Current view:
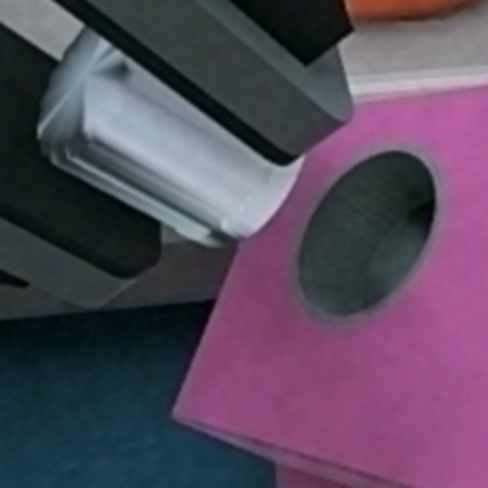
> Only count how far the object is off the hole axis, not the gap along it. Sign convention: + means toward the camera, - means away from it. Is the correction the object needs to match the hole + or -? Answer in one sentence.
The correction is -.
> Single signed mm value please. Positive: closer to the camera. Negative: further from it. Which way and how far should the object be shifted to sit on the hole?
-1
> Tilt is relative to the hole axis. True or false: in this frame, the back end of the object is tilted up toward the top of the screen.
False
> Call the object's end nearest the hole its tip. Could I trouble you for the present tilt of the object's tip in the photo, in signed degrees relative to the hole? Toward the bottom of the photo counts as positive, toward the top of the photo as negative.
-3.1°
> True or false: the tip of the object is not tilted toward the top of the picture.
False
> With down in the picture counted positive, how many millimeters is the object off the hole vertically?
1 mm
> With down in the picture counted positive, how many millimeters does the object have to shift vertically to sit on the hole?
-1 mm
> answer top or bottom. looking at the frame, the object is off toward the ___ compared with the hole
bottom
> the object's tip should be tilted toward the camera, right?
yes
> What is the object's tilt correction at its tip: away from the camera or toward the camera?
The tip needs 2.6° toward the camera.
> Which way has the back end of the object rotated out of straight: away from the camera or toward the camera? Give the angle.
Toward the camera, 2.6°
